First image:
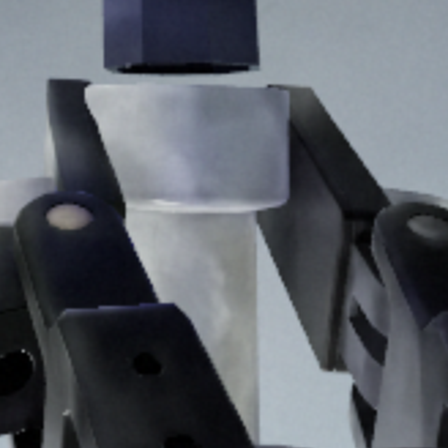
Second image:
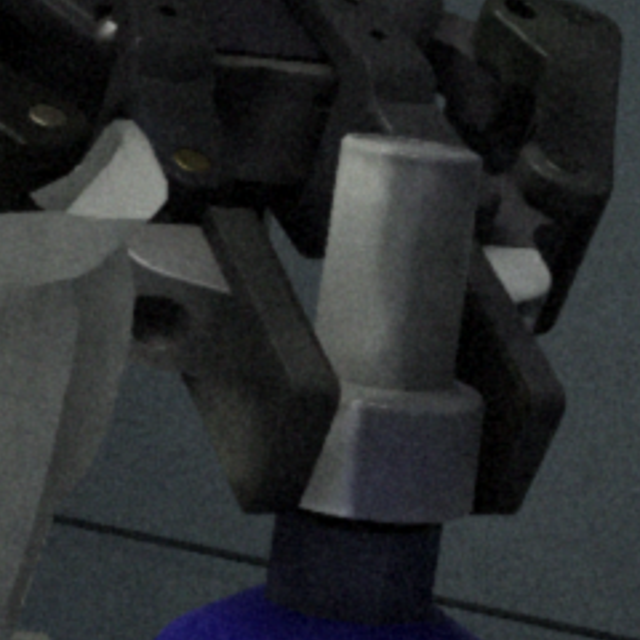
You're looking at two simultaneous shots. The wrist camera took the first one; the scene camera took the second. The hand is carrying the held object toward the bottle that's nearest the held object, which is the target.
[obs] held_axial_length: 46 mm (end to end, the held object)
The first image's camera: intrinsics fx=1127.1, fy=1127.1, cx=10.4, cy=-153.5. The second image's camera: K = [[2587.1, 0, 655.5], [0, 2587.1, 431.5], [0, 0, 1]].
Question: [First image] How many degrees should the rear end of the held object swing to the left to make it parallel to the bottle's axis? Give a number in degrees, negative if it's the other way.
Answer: -1
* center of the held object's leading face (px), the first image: (185, 88)
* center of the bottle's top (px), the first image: (183, 69)
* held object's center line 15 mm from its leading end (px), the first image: (186, 199)
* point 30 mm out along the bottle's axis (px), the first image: (191, 293)
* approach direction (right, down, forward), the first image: [0.00, -0.96, 0.28]
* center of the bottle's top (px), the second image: (361, 515)
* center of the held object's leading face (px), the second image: (364, 494)
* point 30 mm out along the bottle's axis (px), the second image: (393, 290)
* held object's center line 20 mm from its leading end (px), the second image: (385, 345)
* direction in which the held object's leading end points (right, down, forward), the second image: [-0.16, 0.97, 0.20]
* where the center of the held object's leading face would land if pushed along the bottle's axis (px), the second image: (361, 514)
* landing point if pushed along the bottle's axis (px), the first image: (184, 69)
